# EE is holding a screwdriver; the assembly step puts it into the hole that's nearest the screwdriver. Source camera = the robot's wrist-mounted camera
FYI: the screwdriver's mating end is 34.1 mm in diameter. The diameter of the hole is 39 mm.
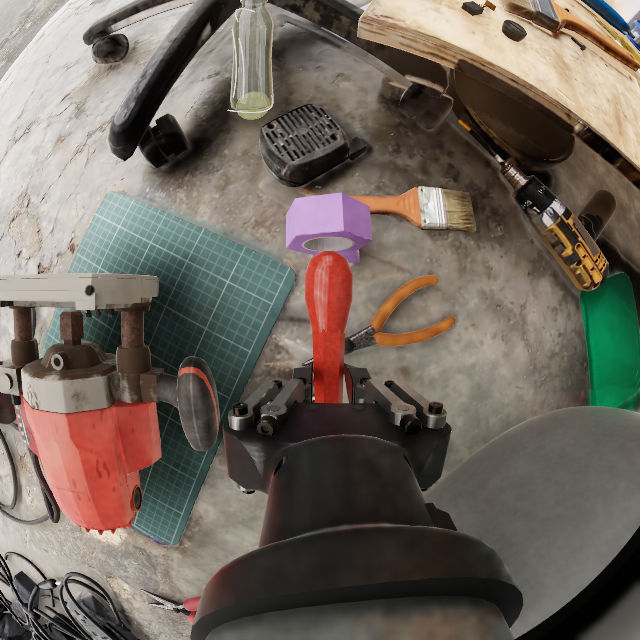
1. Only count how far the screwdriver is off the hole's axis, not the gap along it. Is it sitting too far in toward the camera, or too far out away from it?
Too far in toward the camera
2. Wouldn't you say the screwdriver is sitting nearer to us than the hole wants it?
Yes
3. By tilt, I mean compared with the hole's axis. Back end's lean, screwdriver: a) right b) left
b
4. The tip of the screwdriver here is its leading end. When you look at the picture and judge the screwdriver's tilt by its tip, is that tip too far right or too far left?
The tip is too far right.
